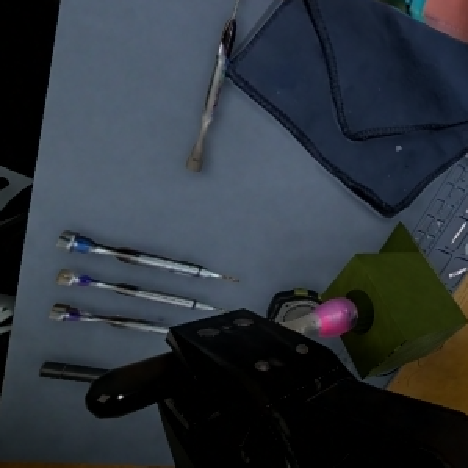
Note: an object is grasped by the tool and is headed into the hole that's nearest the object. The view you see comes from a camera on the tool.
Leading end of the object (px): [351, 311]
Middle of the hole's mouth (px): [357, 311]
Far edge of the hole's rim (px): [342, 314]
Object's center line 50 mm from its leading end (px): [268, 340]
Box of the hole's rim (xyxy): [342, 288, 374, 334]
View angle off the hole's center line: 46°
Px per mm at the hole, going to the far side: 1.4
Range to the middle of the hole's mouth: 18.2 cm
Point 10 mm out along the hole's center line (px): [342, 314]
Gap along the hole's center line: 3 mm
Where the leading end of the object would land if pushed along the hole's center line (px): [356, 310]
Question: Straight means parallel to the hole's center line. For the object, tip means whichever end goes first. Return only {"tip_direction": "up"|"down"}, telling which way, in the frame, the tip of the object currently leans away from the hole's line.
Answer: {"tip_direction": "up"}
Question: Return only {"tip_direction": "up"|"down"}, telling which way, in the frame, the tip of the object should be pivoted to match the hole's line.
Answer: {"tip_direction": "down"}
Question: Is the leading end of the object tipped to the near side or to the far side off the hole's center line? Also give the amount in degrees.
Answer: Far side, 7°
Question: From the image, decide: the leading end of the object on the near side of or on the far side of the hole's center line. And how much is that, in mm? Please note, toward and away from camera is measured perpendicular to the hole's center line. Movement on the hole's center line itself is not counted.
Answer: Far side, 1 mm
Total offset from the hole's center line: 1 mm
